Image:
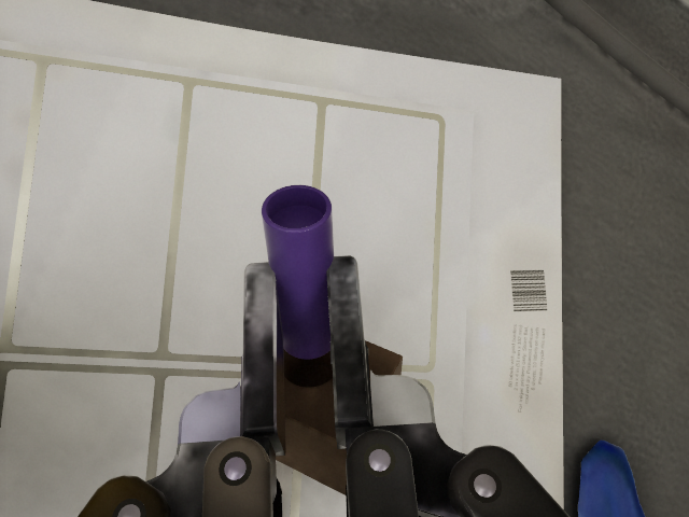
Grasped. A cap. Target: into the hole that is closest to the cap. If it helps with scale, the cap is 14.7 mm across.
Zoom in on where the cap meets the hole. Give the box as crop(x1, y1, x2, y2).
crop(200, 220, 460, 480)
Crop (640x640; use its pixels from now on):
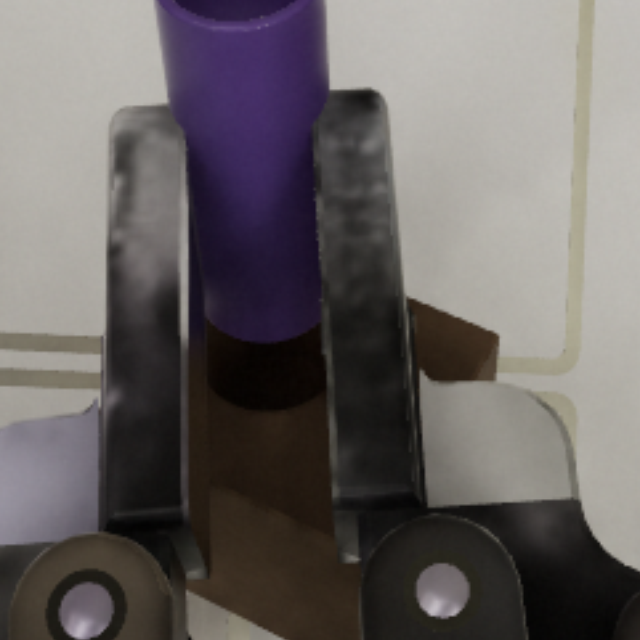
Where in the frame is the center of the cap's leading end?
(267, 284)
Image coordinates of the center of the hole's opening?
(270, 347)
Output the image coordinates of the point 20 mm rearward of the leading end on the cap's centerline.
(255, 158)
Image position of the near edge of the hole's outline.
(276, 411)
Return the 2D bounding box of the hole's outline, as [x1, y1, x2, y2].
[196, 287, 344, 411]
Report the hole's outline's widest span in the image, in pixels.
148
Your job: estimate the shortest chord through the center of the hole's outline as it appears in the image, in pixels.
123
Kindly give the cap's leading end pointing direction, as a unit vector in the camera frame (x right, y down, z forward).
[0.01, 0.68, 0.73]
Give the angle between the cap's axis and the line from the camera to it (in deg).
36
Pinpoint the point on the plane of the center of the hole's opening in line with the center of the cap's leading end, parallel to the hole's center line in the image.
(272, 342)
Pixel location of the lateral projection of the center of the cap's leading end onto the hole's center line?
(265, 289)
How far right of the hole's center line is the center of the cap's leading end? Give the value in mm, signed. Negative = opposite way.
0.3
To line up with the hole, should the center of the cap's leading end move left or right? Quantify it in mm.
0.3 mm left
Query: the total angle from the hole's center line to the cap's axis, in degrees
0
